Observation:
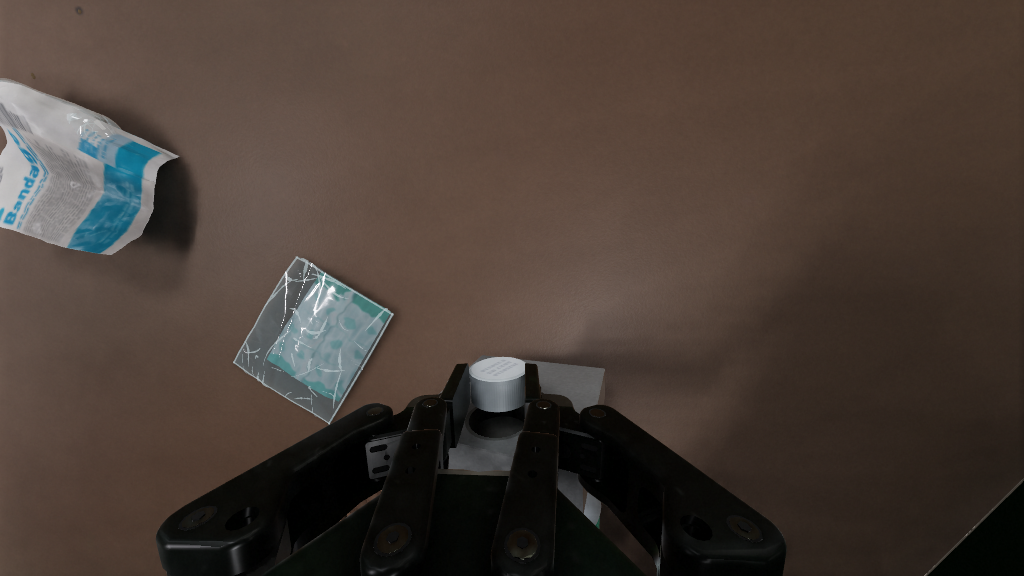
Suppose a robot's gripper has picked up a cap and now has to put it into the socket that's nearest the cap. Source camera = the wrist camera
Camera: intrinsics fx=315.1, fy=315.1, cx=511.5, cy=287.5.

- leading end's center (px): (500, 396)
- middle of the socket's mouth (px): (498, 417)
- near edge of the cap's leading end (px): (501, 411)
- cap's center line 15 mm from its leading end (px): (499, 368)
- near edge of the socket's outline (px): (500, 437)
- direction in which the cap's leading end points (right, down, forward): [0.04, 0.99, 0.16]
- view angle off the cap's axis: 62°
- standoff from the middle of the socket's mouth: 10.1 mm
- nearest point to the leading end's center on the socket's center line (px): (497, 399)
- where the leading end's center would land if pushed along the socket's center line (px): (501, 414)
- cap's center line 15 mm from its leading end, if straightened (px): (498, 369)
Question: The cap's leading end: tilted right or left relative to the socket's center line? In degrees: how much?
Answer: left, 1°
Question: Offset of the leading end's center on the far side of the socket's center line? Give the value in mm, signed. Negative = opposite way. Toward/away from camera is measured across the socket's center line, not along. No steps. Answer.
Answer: 3.1
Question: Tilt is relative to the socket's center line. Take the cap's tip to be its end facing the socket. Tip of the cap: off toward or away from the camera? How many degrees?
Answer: Toward, 2°
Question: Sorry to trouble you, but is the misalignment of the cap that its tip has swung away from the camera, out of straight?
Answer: No
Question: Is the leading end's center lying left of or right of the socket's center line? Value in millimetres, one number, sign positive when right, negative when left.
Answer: 1.6
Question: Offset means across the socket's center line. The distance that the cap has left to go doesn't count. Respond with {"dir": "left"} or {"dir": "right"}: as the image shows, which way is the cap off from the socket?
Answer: {"dir": "right"}
